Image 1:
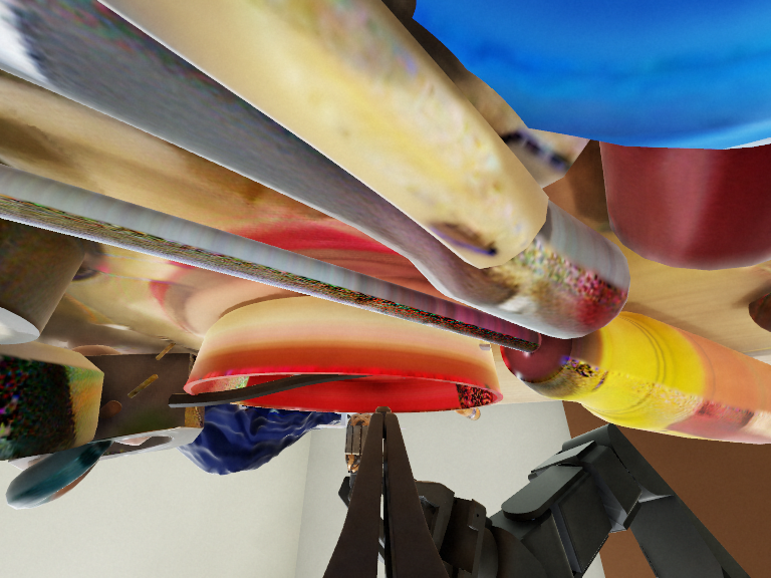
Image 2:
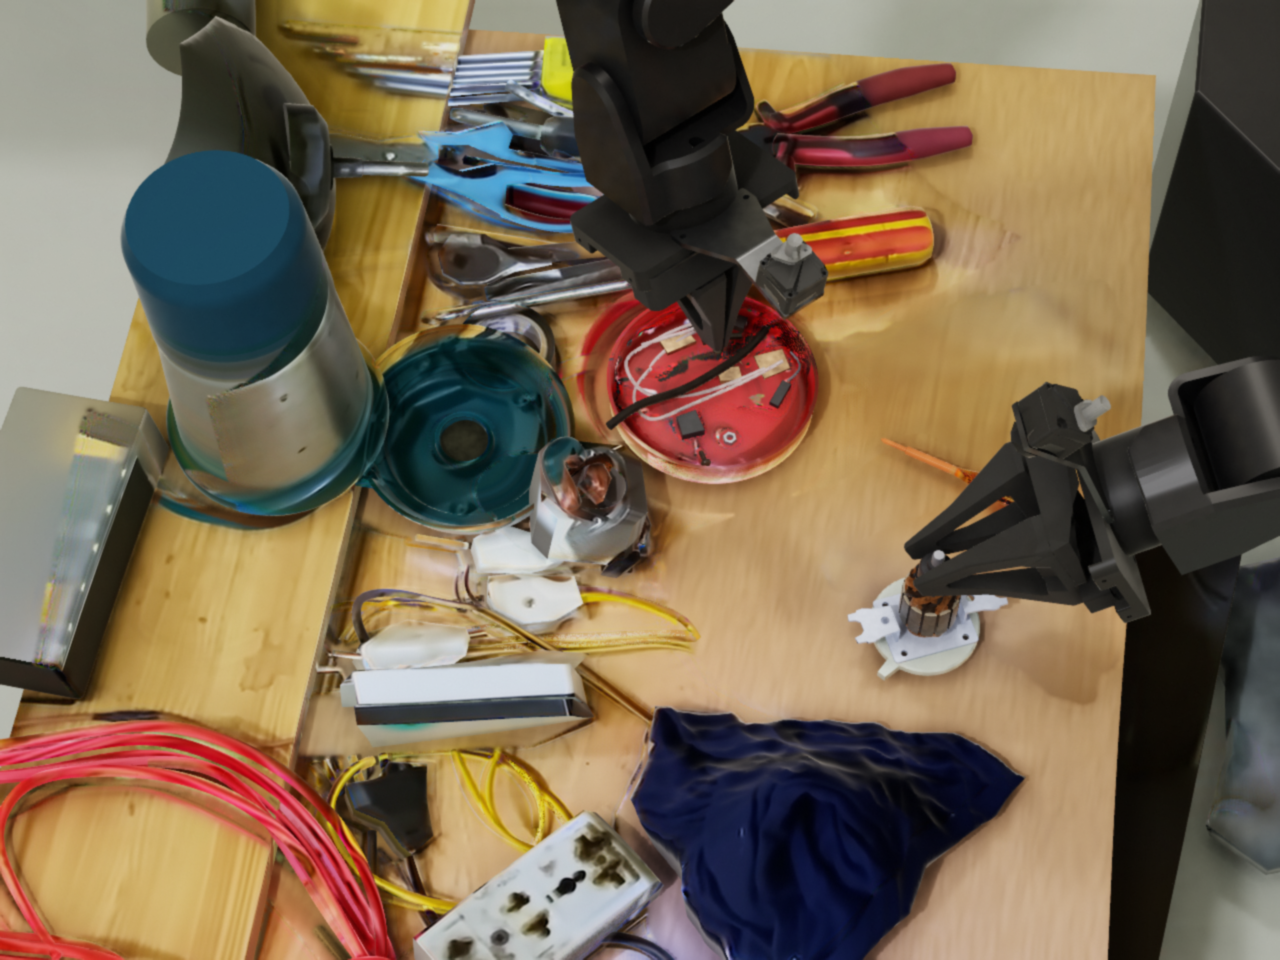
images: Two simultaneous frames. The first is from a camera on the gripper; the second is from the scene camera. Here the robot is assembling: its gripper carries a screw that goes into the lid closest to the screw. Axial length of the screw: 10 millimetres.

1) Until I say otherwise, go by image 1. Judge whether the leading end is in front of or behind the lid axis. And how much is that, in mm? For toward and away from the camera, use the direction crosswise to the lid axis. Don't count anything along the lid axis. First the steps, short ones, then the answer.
Image 1: leading end at (383,406), lid at (351,400)
Image 2: leading end at (718,351), lid at (712,379)
Let g be the gap along the axis, d the offset away from image 1's camera, and s the offset to the right in image 1
s ≈ 11.9 mm
In image 1 it looks 1.7 mm out along the axis: 0.99 g + 0.11 d - 0.01 s = 1.7
In image 2 it looks 15.2 mm out along the axis: 0.54 g - 0.64 d + 0.54 s = 15.2
Solving: g = 3.1 mm, d = -11.1 mm
Answer: in front, 11.1 mm
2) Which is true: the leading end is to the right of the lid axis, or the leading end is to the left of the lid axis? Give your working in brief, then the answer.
Leading end at (383,406), lid at (351,400)
Gap along the axis ≈ 3.0 mm
Pushed straight in, it lands at (383,397)
Its miss has a component of 31.9 px to the right
Scale that way ≈ 2.67 px/mm
Offset = 31.9 / 2.67 = 11.9 mm
Answer: right
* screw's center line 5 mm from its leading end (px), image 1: (383,422)
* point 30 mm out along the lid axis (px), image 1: (345,493)
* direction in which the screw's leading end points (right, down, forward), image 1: [0.02, -0.86, 0.52]
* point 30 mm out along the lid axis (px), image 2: (714,348)
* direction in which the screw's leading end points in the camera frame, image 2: [0.03, 0.55, 0.83]
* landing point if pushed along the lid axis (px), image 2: (717,354)
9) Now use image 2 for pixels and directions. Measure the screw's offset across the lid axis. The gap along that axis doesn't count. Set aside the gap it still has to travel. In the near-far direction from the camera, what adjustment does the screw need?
Move it nearer the camera.
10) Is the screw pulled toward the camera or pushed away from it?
pushed
